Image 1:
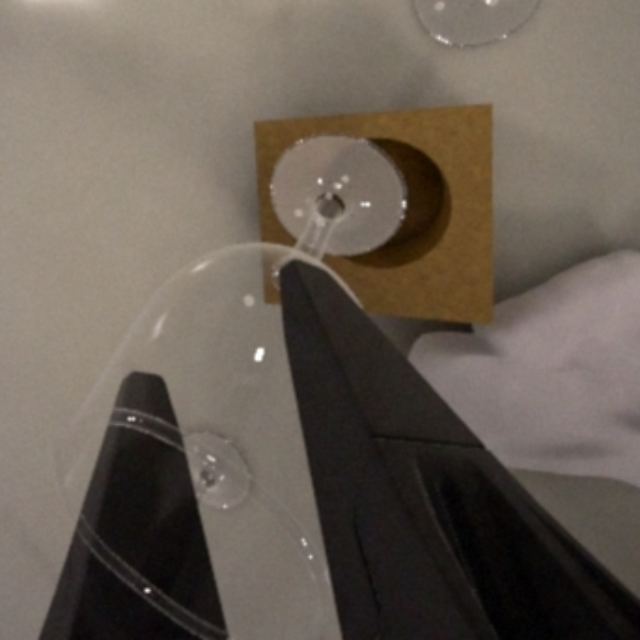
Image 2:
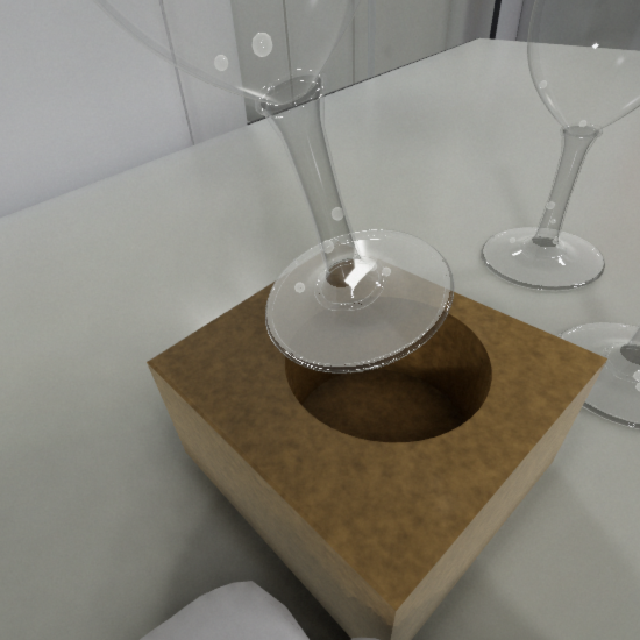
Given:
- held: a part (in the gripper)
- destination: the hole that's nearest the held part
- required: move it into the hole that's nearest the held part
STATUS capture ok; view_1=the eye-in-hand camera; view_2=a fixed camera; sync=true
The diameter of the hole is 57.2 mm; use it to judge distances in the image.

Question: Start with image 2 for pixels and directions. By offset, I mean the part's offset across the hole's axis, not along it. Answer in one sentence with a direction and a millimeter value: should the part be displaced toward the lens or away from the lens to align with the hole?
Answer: It should be displaced 15 mm toward the lens.
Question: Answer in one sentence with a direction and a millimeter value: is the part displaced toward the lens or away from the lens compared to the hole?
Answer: It is displaced 15 mm away from the lens.
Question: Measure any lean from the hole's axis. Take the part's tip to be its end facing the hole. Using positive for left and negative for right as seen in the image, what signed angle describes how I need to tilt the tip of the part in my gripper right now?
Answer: 12°
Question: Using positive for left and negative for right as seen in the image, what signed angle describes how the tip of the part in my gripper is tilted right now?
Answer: -12°
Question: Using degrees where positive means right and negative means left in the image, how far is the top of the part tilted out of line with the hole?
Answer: -12°
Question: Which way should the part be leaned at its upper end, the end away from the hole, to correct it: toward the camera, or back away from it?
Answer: Back away from it
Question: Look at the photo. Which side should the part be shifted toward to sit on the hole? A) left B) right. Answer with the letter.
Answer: B
